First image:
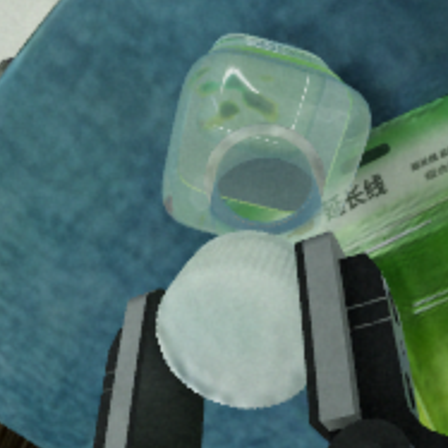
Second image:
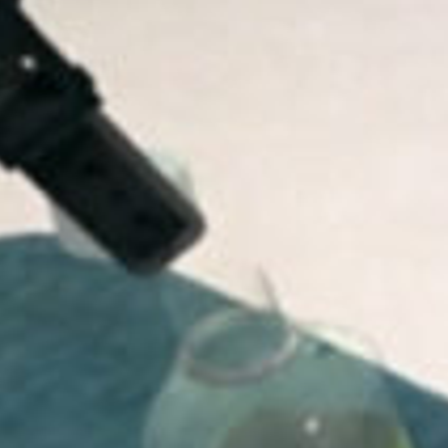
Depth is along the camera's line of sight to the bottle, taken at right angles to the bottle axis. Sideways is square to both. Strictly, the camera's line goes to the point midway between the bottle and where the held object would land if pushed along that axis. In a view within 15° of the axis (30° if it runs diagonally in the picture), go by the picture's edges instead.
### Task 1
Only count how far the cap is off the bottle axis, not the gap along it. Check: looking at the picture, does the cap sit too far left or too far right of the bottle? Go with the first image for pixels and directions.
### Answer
Too far left
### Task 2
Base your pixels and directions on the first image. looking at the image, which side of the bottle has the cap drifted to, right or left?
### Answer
left
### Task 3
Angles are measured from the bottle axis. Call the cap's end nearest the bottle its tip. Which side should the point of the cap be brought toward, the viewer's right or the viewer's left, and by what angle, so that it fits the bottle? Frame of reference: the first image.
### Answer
The viewer's left, 11°
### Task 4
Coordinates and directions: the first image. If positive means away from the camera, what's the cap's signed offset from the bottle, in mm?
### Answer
+13.3 mm
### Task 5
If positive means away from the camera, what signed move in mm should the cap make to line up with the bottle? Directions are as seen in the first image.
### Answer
-13.3 mm
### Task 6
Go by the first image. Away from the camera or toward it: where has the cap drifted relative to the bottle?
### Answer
Away from it
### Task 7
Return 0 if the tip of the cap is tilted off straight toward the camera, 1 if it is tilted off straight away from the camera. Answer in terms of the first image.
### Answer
1
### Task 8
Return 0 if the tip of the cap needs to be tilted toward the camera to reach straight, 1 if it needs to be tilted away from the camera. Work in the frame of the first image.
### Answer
0
